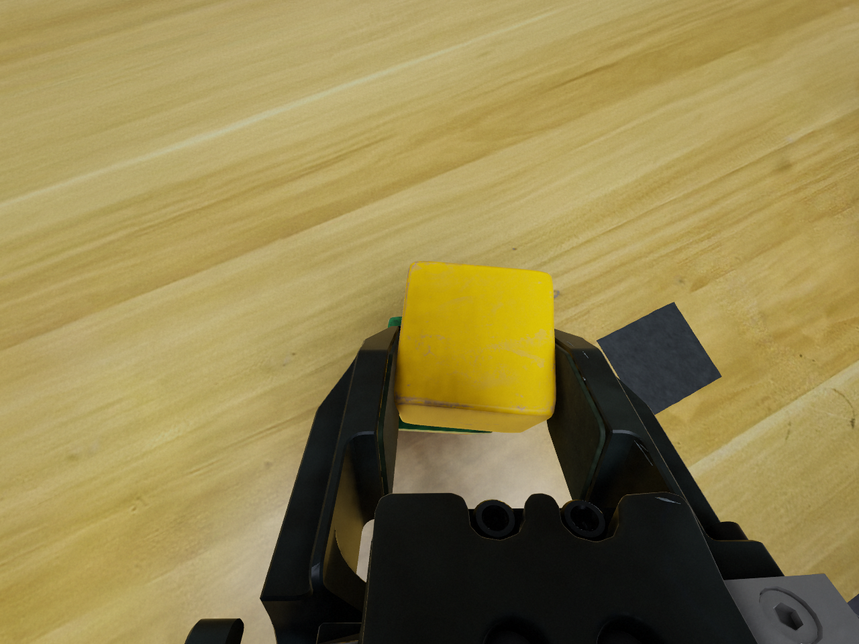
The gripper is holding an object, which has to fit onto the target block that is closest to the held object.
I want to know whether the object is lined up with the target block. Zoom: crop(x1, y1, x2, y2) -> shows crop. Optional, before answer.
crop(320, 240, 610, 530)
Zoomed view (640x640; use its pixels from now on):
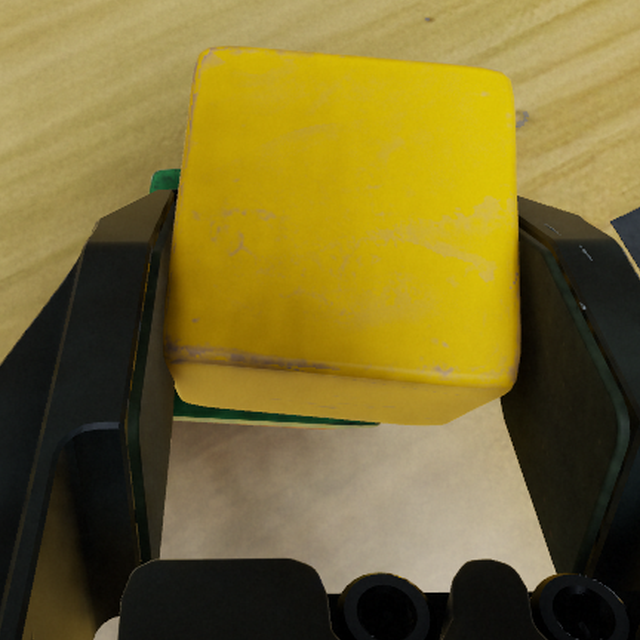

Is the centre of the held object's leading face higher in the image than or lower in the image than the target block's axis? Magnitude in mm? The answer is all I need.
higher, 0.3 mm

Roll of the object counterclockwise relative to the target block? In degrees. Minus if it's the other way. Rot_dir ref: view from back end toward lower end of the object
-2

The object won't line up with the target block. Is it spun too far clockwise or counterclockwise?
It's spun 2° too far clockwise.

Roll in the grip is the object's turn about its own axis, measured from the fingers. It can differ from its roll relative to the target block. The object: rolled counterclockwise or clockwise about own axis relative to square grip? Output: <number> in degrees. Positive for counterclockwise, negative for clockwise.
-6

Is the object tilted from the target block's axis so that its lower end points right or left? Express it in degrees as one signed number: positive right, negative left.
3

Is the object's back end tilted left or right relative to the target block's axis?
left

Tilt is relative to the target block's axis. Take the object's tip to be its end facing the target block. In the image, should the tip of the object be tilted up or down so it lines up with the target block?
up

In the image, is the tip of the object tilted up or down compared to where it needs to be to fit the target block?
down

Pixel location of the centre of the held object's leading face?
(318, 287)

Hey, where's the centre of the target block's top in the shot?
(265, 292)

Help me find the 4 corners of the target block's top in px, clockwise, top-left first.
(150, 163), (390, 179), (389, 428), (129, 414)

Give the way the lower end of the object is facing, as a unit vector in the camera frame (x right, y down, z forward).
[-0.01, 0.36, 0.93]

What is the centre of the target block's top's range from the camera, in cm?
14.6 cm

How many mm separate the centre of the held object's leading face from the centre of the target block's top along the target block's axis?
Unclear when looking along the axis: about 0 to 11 mm. A side view would help.

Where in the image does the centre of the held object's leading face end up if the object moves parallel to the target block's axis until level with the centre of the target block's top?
(315, 290)

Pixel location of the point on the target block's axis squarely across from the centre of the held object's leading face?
(267, 289)
